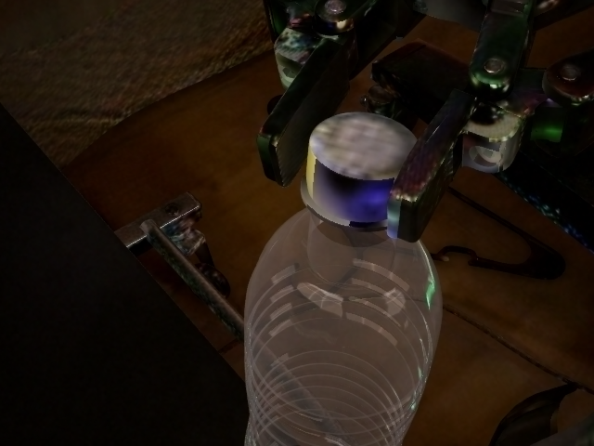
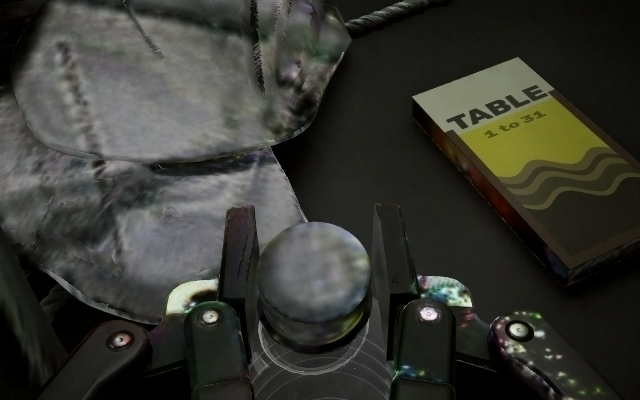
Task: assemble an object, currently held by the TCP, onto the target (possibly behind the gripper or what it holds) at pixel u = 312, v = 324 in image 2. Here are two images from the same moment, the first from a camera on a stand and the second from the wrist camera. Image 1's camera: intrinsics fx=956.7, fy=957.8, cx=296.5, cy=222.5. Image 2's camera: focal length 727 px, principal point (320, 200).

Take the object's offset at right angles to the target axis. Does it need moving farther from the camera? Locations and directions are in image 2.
Yes.

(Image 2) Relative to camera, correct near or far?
Far

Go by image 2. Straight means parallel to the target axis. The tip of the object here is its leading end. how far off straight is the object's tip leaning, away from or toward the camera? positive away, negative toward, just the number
+10°

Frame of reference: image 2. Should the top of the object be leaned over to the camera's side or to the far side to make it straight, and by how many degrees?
To the far side, 10 degrees.

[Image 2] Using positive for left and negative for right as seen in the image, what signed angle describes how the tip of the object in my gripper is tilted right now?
3°

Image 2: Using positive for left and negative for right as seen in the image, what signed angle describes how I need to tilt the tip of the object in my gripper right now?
-3°

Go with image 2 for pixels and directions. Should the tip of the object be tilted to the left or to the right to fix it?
The tip should be tilted to the right.

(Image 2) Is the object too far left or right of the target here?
right

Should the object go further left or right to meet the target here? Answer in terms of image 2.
left
